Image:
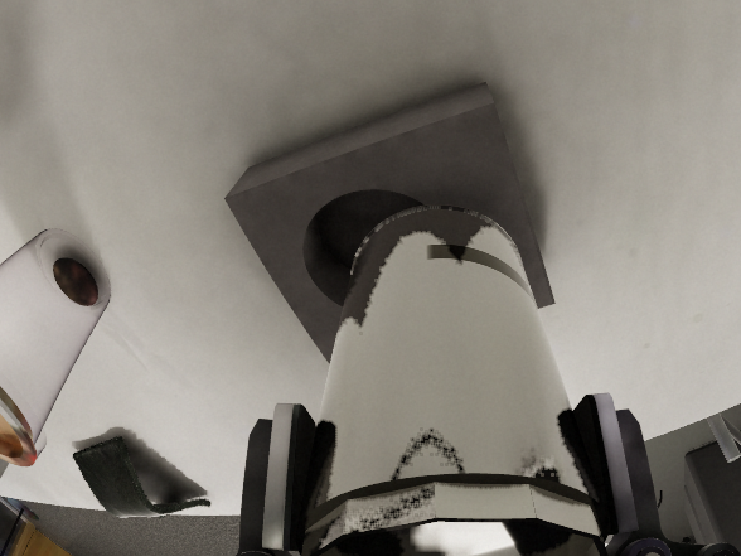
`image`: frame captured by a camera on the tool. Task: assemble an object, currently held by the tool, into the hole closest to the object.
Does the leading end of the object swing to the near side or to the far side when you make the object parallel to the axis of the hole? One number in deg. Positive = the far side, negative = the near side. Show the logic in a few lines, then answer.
Leading end at (437, 284)
50 mm back along its center line: (441, 362)
If it were straight, that would be at (439, 371)
The difference has a component of 9.1 px to the near side
At about 1.98 px/mm, that's 9.1 / 1.98 = 4.6 mm
Its back end leans asin(4.6 / 50) = 5° that way, so its leading end points to the far side
Answer: -5
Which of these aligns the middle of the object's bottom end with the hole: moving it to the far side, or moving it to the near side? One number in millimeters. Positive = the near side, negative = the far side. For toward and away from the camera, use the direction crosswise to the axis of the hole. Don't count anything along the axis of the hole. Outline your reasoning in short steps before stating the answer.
Leading end at (437, 284), hole at (378, 258)
Gap along the axis ≈ 28.9 mm
Pushed straight in, it lands at (437, 246)
Its miss has a component of 17.0 px to the near side
Scale that way ≈ 1.74 px/mm
Offset = 17.0 / 1.74 = 9.8 mm
Answer: -9.8
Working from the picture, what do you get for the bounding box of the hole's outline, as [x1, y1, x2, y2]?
[302, 190, 455, 316]
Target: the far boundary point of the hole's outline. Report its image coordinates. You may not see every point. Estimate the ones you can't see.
(376, 316)
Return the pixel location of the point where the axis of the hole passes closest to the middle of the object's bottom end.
(372, 296)
